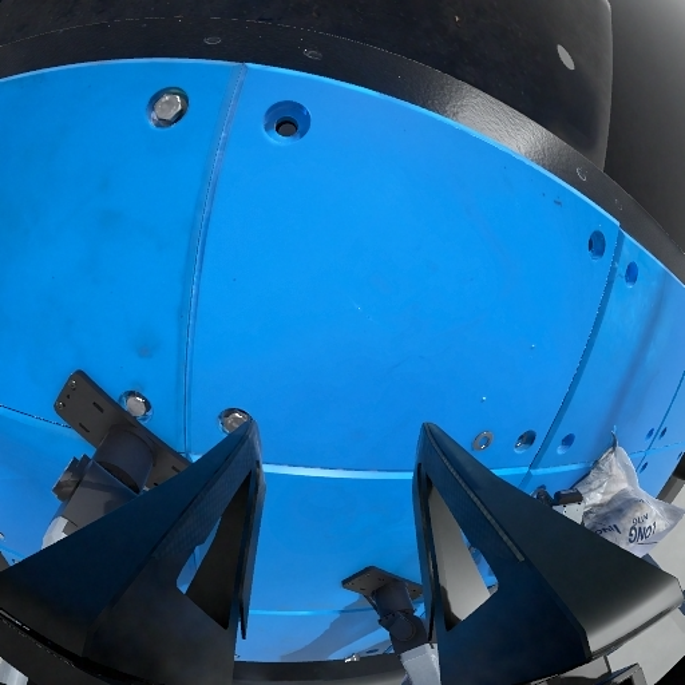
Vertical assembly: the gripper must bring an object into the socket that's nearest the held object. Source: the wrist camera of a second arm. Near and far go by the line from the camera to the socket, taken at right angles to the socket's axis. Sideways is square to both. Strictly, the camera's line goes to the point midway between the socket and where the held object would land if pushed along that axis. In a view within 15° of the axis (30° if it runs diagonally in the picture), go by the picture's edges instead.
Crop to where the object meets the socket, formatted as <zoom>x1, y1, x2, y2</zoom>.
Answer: <zoom>460, 410, 600, 550</zoom>
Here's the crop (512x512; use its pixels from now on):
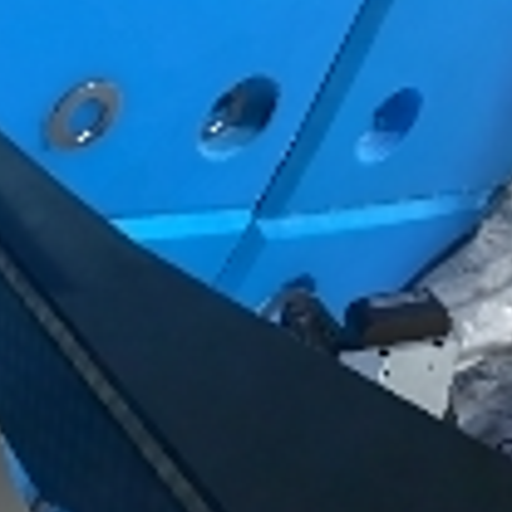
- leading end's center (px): (285, 310)
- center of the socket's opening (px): (284, 305)
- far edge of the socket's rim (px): (295, 318)
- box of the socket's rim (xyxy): [252, 275, 315, 335]
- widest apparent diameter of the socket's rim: 82 px
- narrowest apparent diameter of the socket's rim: 33 px
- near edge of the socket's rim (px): (273, 292)
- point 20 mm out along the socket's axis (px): (307, 331)
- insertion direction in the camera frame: [-0.18, -0.35, 0.92]
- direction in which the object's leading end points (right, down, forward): [0.07, -0.37, 0.93]
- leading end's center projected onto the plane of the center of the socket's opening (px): (279, 304)
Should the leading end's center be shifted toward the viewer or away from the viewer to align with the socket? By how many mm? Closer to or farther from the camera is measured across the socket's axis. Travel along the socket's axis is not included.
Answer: Hard to tell from this view: somewhere between 4.0 mm toward and 20.0 mm away. I'd look again from closer, or from another side.
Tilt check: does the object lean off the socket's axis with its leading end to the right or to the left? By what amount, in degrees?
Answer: right, 11.1°
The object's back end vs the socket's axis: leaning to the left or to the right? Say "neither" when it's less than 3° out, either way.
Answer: left
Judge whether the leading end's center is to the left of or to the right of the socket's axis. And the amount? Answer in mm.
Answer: Can't tell exactly from this view: probably between 5.0 mm left and 5.0 mm right. I'd look again from closer, or from another side.
